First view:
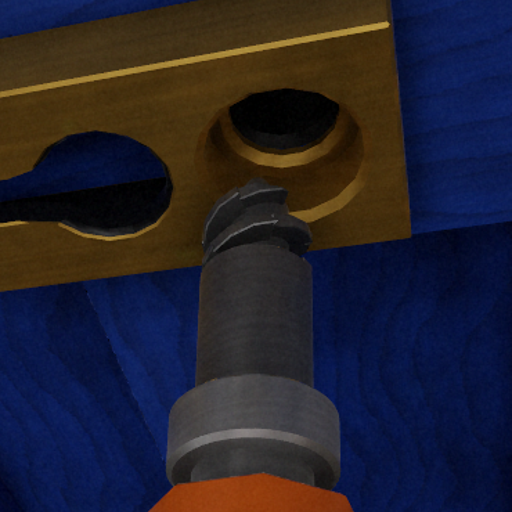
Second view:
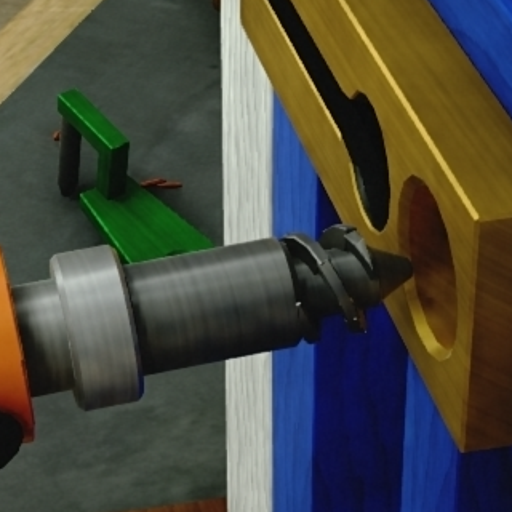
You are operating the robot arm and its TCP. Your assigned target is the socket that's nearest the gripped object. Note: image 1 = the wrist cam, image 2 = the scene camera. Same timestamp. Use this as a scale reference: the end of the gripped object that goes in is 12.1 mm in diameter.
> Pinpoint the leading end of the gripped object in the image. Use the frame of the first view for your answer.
x=257, y=182

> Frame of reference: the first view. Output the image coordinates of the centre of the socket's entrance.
x=282, y=158

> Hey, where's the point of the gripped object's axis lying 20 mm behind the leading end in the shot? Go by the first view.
x=255, y=326

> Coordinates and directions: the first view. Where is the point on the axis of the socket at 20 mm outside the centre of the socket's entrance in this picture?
x=281, y=295

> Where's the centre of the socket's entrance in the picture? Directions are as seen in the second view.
x=429, y=267

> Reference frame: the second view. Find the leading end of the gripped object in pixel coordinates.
x=411, y=267

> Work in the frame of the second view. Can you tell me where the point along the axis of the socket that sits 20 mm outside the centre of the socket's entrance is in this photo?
x=245, y=292

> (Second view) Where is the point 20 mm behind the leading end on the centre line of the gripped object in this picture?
x=230, y=301

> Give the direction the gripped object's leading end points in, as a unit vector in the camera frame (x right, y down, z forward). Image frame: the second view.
[0.98, -0.18, 0.05]

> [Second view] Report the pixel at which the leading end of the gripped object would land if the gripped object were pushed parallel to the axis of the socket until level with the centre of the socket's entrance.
x=419, y=266

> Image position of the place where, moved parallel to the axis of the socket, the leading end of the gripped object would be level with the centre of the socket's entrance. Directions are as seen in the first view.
x=257, y=177

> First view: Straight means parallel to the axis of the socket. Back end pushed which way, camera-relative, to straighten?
Toward the camera.

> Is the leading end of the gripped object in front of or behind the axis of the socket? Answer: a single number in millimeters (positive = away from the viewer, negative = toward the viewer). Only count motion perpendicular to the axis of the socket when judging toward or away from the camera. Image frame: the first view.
+2.7

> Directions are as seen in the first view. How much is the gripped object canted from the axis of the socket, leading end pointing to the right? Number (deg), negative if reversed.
0

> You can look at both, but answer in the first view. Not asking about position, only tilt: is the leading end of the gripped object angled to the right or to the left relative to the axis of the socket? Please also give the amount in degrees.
0 deg
